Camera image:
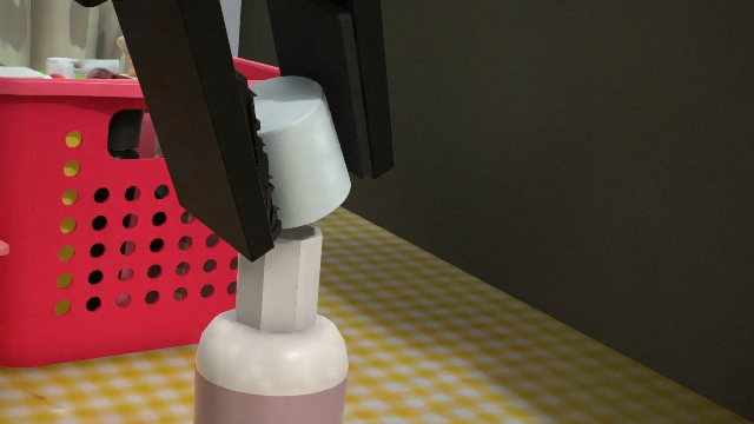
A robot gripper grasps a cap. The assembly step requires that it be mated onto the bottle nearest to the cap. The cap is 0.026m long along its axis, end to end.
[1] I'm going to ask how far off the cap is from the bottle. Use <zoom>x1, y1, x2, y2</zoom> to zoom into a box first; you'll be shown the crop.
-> <zoom>190, 20, 450, 280</zoom>
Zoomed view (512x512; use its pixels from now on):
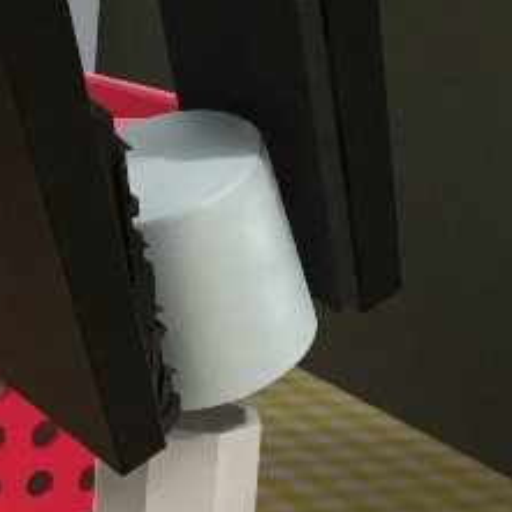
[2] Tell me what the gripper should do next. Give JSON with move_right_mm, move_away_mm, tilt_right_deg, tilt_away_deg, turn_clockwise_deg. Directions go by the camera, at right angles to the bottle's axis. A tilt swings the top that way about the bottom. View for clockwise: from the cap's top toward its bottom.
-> {"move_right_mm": -3.5, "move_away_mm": 1.1, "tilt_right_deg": 19, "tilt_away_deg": 21, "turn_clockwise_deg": 0}
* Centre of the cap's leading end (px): [213, 348]
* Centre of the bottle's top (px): [180, 411]
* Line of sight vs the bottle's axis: 76 deg
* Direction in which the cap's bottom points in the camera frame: [0.23, 0.80, 0.55]
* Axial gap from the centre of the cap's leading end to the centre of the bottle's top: 8.4 mm
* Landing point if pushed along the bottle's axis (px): [208, 416]
